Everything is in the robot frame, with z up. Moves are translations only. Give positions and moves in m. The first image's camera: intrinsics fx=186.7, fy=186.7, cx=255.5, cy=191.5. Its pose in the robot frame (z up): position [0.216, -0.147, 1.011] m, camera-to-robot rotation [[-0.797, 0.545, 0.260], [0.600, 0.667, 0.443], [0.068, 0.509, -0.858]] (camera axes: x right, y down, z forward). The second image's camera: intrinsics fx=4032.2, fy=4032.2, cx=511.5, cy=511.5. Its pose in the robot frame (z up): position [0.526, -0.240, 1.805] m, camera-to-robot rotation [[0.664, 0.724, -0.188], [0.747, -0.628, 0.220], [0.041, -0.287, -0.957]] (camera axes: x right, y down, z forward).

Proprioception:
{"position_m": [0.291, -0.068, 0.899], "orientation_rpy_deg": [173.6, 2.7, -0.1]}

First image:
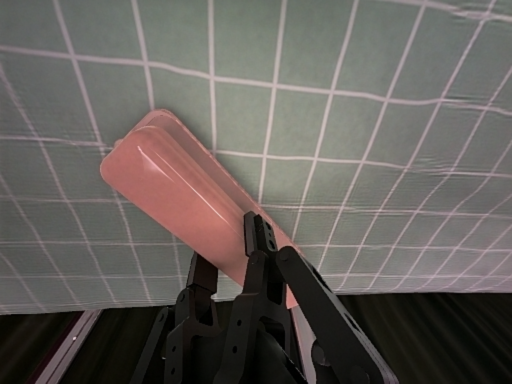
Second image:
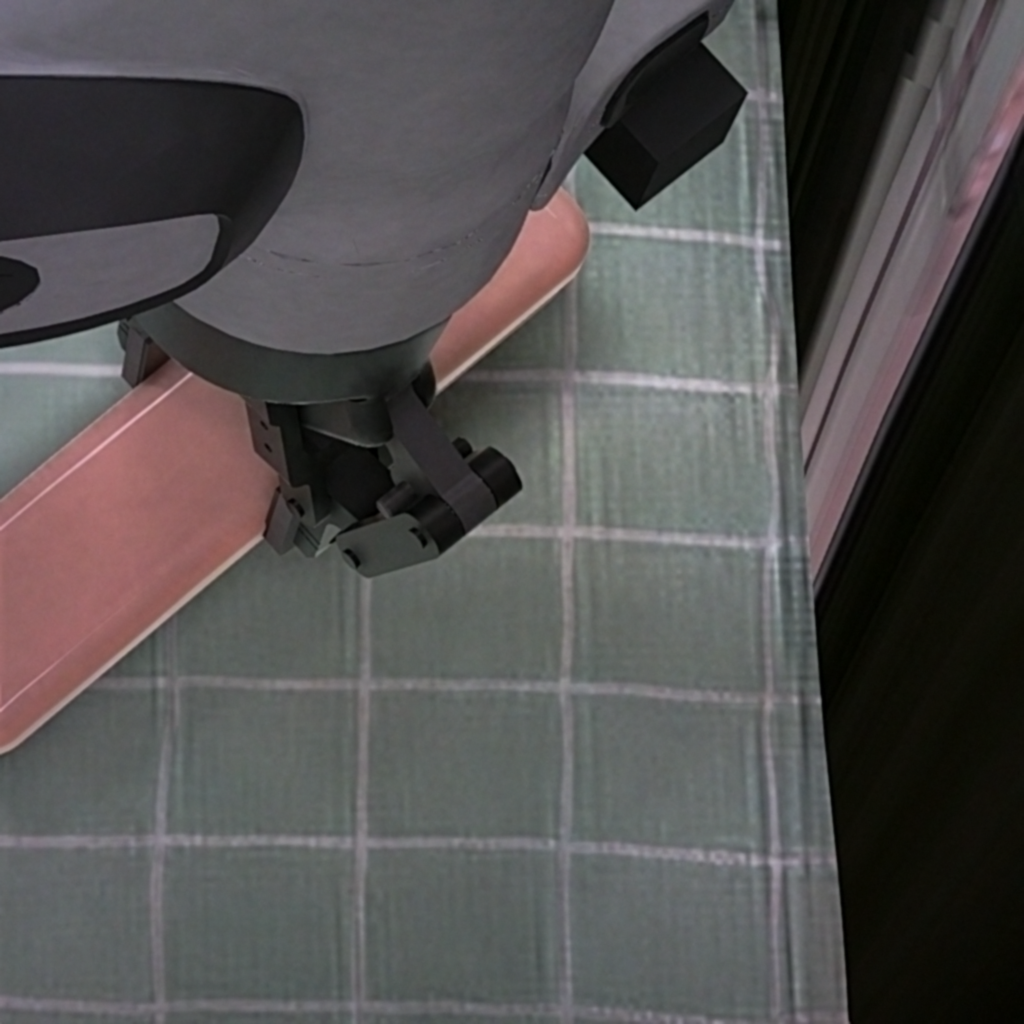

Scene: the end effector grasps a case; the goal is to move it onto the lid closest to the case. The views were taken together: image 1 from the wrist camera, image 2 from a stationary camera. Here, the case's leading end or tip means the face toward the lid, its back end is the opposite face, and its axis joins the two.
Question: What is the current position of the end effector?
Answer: [0.291, -0.068, 0.899]
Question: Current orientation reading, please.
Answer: [173.6, 2.7, -0.1]
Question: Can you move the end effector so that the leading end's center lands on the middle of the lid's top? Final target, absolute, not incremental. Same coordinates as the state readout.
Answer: [0.287, -0.072, 0.886]
